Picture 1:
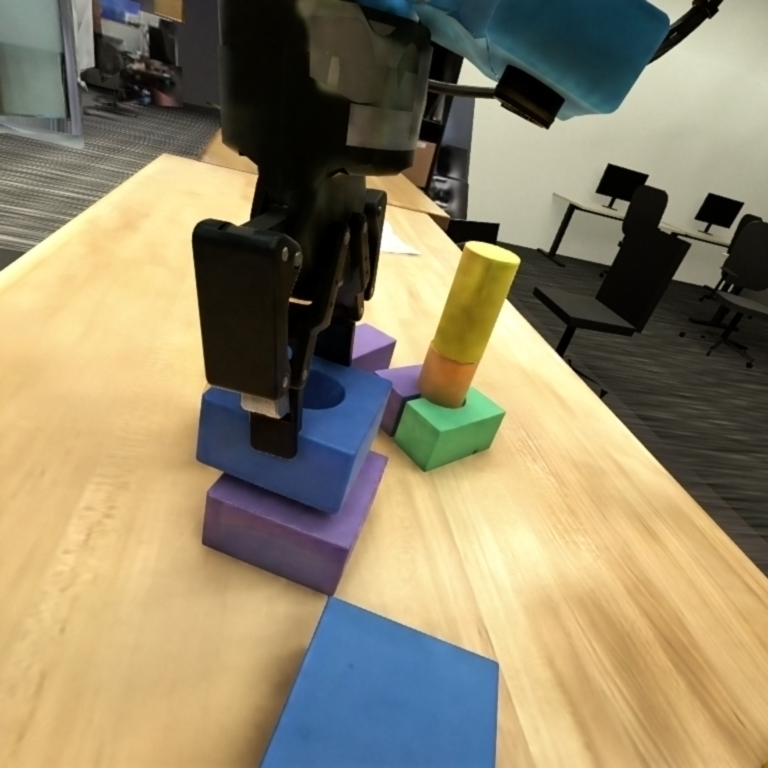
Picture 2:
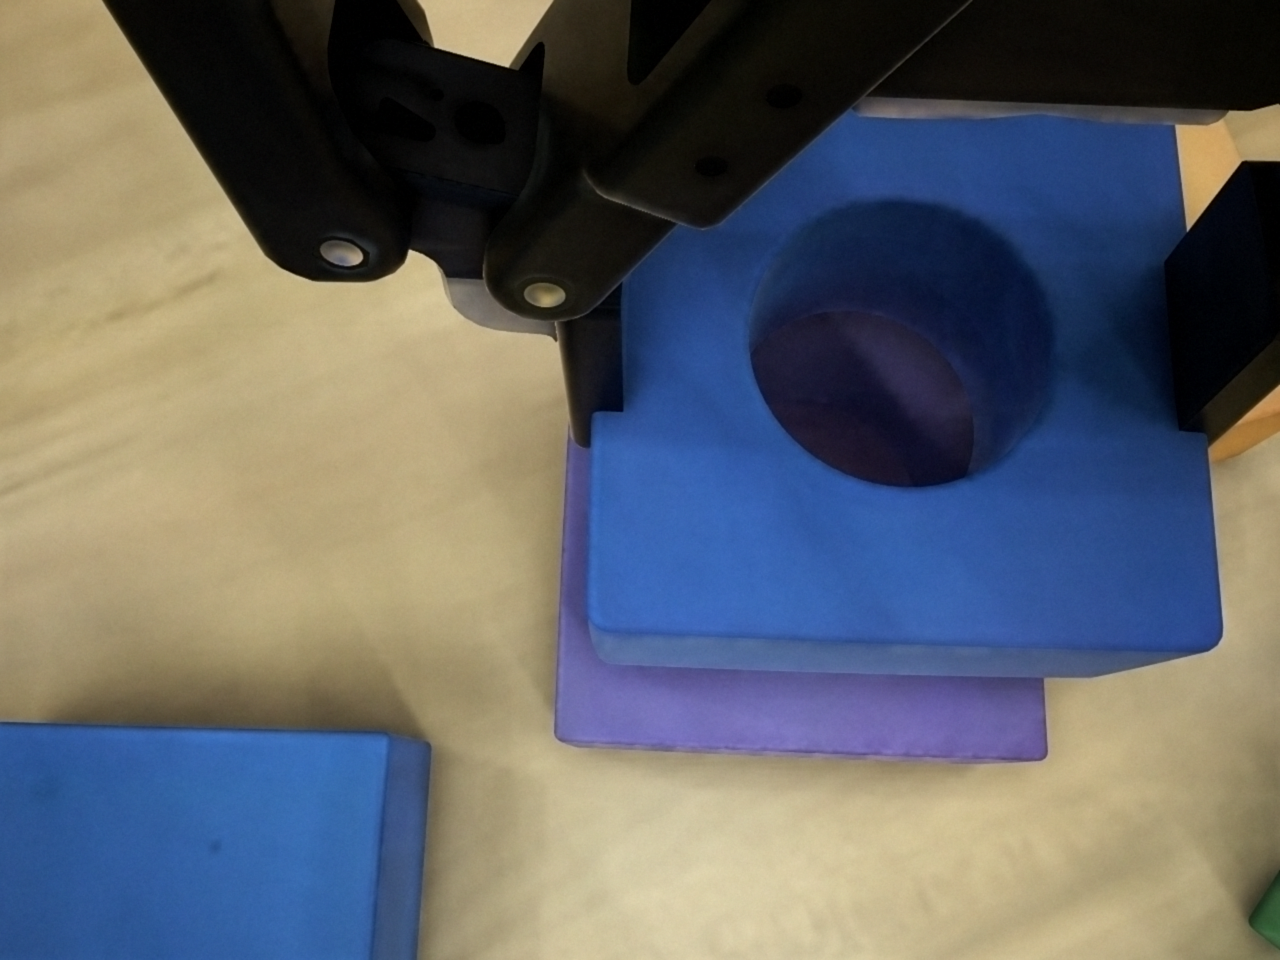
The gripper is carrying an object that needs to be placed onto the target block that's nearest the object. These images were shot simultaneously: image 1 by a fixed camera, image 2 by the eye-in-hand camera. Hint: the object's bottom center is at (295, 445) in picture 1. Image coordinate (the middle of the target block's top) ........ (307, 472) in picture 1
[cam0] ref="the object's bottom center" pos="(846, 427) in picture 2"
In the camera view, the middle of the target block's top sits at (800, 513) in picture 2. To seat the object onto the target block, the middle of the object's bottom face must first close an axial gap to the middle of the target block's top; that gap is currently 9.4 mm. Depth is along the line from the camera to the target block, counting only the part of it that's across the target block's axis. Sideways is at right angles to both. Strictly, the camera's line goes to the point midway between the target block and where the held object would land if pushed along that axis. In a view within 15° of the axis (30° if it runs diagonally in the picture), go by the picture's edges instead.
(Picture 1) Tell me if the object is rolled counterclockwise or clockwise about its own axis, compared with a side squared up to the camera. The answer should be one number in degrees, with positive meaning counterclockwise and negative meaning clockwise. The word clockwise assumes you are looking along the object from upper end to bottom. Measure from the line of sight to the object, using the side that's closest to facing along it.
-16
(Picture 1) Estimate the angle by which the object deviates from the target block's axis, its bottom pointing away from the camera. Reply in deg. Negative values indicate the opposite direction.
0
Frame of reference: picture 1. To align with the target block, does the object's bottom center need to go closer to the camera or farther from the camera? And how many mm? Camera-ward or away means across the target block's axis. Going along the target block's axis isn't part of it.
Closer, 8.8 mm
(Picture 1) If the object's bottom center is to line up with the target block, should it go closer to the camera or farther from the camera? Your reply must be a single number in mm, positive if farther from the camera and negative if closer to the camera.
-8.8
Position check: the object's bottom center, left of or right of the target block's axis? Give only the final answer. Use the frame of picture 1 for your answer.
Left
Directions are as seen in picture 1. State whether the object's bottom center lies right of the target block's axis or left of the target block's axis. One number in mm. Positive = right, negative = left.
-9.6
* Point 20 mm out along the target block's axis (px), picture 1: (314, 443)
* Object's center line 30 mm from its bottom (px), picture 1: (304, 400)
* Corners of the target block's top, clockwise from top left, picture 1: (274, 413), (390, 455), (351, 550), (204, 492)
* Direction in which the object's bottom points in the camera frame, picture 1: [-0.25, 0.83, 0.49]
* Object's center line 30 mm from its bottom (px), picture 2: (885, 359)
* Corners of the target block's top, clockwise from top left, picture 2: (573, 289), (1026, 302), (1053, 763), (549, 746)
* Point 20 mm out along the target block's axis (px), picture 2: (817, 481)
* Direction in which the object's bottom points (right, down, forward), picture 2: [0.00, 0.25, 0.97]
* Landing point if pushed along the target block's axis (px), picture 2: (836, 445)
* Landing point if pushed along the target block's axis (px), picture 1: (292, 458)
